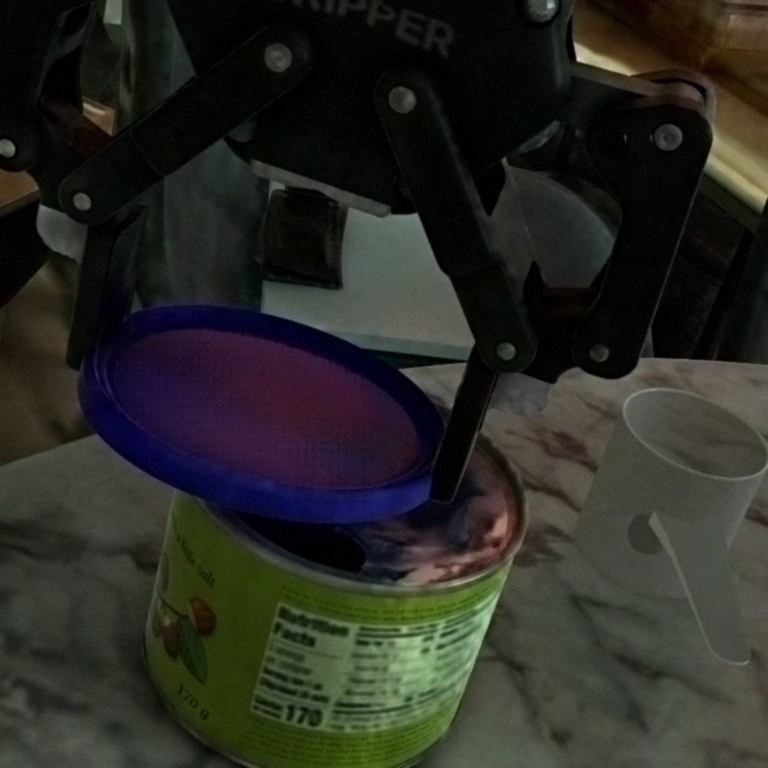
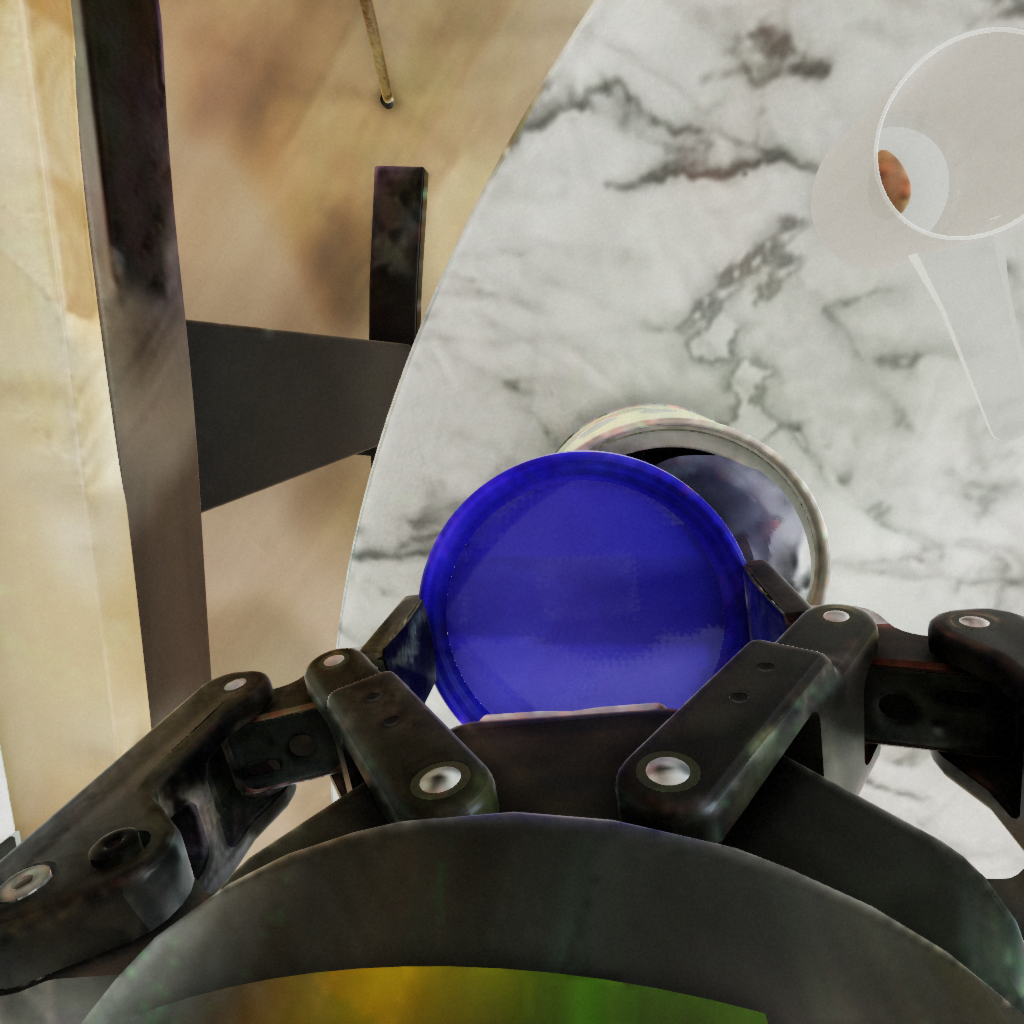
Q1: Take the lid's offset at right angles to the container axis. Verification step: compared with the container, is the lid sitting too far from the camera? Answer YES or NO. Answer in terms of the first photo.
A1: NO
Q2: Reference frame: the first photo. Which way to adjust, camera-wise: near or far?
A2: Far.
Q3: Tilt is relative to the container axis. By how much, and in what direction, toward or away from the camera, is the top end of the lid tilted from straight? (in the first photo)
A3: 7° away from the camera
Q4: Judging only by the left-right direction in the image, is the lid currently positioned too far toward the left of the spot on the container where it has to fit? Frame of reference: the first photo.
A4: Yes
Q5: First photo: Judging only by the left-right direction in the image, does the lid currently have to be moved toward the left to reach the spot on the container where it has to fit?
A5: No
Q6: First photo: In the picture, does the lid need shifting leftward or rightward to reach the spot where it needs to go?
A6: It needs shifting rightward.
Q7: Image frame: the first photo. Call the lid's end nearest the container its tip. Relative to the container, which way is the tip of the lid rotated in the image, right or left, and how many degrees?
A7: Left, 2 degrees
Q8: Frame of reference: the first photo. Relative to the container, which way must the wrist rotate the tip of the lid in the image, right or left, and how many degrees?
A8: Right, 2 degrees
